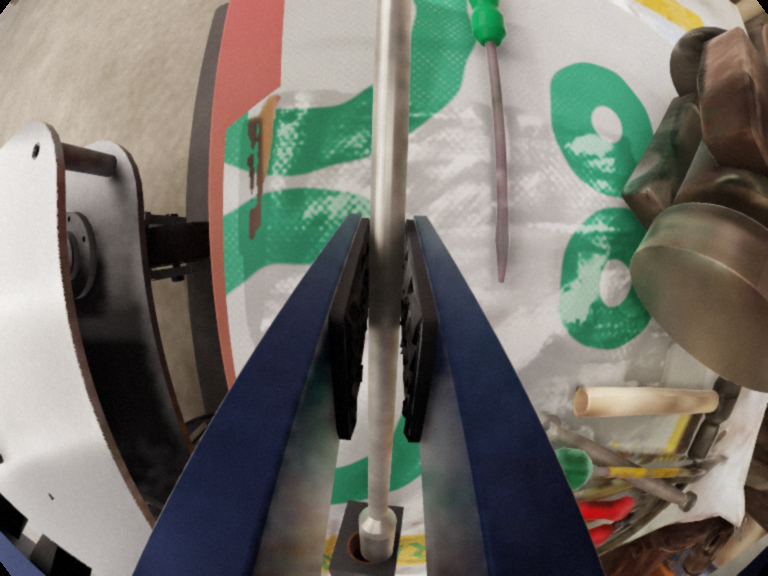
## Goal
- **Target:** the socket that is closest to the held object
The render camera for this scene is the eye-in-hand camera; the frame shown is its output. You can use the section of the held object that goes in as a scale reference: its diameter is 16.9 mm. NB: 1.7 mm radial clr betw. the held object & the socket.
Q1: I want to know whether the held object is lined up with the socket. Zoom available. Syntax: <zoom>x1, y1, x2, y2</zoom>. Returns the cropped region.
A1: <zoom>310, 466, 420, 576</zoom>
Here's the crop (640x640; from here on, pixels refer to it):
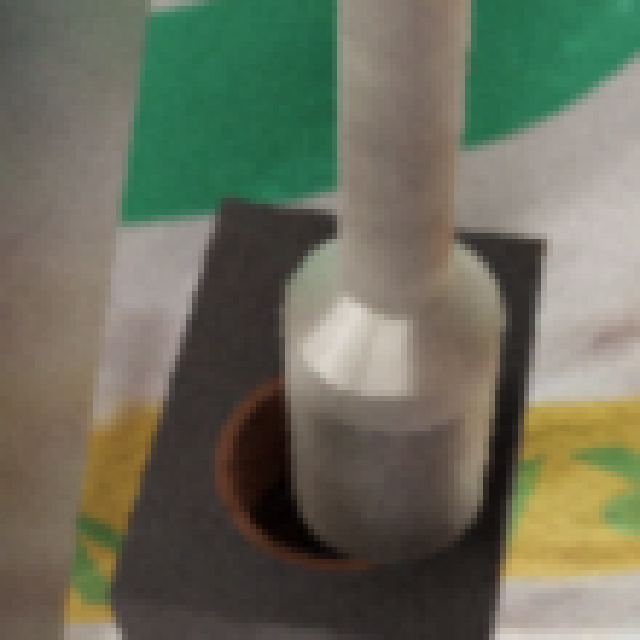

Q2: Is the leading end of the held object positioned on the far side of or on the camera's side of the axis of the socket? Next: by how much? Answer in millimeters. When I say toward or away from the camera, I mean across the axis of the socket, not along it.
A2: camera's side, 3.2 mm

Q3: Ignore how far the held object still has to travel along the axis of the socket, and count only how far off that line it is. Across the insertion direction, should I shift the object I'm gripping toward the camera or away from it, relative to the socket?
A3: I should shift it away from the camera.

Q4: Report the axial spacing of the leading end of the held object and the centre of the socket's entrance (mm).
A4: 1.3 mm

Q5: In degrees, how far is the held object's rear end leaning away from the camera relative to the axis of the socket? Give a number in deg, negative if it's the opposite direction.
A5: -1

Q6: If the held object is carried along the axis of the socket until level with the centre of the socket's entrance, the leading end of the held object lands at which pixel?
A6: (387, 492)

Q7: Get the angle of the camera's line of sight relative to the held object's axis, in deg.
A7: 23 degrees

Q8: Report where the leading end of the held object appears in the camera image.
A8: (387, 487)

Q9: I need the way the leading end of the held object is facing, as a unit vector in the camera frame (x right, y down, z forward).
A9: [-0.03, 0.93, 0.36]

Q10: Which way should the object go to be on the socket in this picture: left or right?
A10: left

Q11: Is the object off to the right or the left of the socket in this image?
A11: The right

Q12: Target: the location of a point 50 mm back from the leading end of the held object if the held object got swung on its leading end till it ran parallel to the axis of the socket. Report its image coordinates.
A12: (381, 219)

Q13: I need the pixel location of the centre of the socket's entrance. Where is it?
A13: (340, 464)

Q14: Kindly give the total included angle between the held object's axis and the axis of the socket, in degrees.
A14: 2 degrees
